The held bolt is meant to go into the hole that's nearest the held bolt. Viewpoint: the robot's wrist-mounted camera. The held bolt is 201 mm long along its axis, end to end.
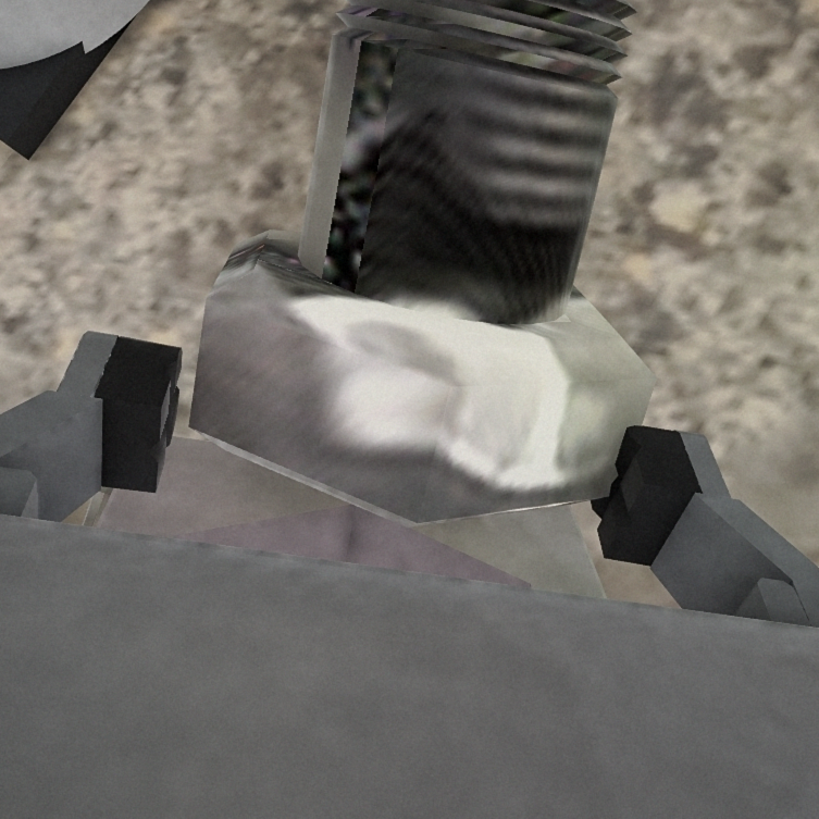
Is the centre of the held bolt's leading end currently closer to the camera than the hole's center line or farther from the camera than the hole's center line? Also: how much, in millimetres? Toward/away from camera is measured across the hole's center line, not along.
farther, 19 mm

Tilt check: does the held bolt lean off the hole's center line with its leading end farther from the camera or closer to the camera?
closer
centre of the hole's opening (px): (355,626)
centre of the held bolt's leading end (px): (397,438)
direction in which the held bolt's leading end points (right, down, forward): [-0.19, 0.91, 0.36]
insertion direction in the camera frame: [-0.19, 0.89, 0.42]

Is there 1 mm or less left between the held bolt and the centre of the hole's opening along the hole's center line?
no
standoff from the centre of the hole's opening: 30 mm
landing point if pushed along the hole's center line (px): (370,568)
